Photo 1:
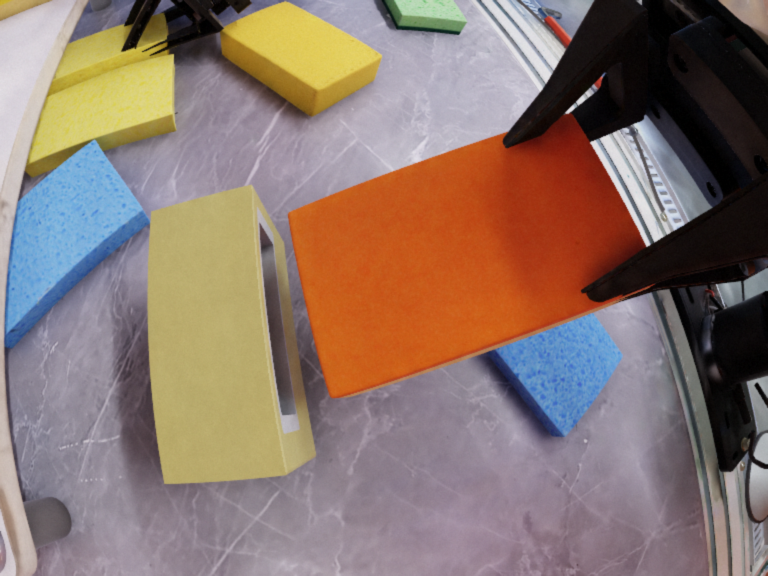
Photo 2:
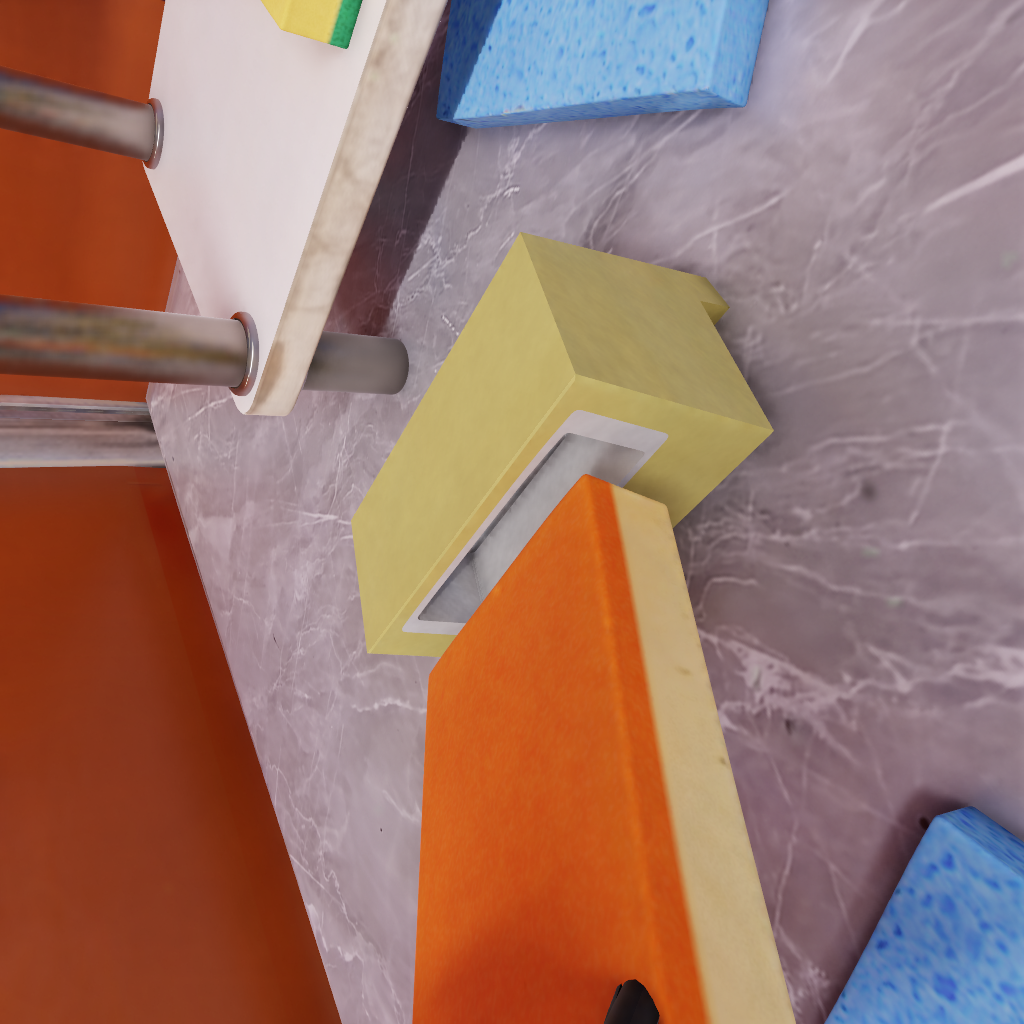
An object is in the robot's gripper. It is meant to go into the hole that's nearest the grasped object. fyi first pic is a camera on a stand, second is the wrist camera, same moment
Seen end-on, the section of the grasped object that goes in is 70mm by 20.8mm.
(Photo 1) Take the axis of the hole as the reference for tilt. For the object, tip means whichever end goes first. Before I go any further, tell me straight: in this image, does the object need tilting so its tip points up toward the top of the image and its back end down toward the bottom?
Yes

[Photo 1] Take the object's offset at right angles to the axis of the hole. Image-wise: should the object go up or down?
Down

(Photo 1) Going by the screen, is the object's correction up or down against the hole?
The correction is down on the screen.

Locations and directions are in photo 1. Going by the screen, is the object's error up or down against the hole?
The error is up on the screen.

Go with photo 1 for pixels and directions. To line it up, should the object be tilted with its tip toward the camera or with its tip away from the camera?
Tilt it 12° with its tip toward the camera.
